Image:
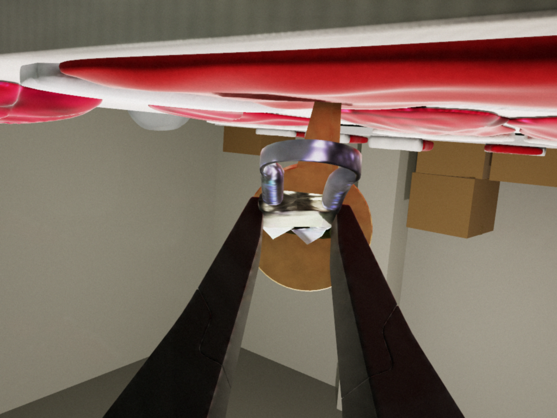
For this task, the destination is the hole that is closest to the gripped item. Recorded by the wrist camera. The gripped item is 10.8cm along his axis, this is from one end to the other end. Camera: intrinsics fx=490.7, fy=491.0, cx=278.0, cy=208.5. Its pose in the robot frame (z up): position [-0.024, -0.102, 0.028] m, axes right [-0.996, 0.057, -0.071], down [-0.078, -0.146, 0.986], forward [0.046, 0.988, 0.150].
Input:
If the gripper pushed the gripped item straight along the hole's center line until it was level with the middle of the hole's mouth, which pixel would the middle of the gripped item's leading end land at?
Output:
[291, 232]

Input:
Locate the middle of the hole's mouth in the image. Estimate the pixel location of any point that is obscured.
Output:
[308, 229]

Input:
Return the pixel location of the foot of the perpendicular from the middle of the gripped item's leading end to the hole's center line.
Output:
[308, 239]

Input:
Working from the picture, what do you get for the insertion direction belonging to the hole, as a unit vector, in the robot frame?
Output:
[0.00, 1.00, 0.00]

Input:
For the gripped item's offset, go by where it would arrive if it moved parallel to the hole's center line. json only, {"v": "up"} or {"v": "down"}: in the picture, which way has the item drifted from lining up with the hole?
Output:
{"v": "down"}

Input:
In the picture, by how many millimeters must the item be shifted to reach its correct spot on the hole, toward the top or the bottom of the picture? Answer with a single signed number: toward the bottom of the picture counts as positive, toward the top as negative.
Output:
-1.2 mm

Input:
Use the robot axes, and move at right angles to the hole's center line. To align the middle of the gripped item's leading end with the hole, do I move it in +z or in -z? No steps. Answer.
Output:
-z

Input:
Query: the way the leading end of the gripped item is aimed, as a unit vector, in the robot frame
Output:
[0.04, 0.93, 0.37]

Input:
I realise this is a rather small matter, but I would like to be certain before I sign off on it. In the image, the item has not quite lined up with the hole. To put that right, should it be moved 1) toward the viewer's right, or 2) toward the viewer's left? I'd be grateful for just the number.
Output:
1

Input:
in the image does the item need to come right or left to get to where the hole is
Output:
right

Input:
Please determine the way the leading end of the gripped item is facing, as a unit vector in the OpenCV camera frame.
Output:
[-0.02, 0.23, 0.97]

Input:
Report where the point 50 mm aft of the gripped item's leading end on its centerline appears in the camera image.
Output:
[296, 215]

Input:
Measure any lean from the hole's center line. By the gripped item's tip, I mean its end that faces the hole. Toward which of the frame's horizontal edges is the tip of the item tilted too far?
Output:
Toward the bottom edge

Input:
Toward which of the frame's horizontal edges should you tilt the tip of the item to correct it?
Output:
Toward the top edge

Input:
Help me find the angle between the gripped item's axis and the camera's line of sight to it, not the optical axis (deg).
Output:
10°

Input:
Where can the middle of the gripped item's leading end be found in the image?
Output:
[290, 242]
